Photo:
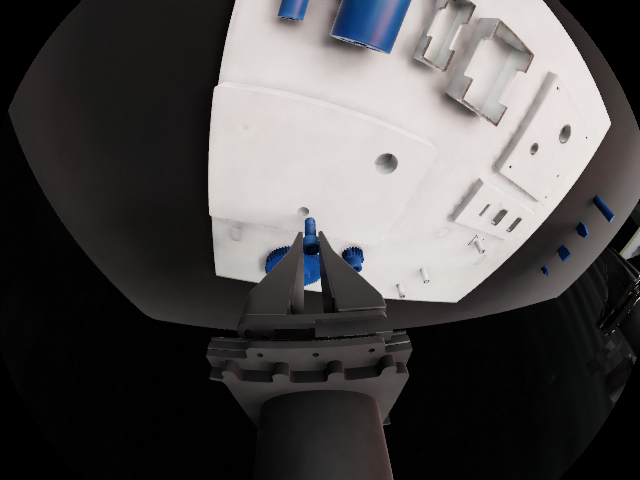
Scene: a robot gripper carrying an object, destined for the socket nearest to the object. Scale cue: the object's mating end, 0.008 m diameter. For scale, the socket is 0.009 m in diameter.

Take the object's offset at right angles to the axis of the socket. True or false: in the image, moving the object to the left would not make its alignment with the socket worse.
True
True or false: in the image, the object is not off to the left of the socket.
True
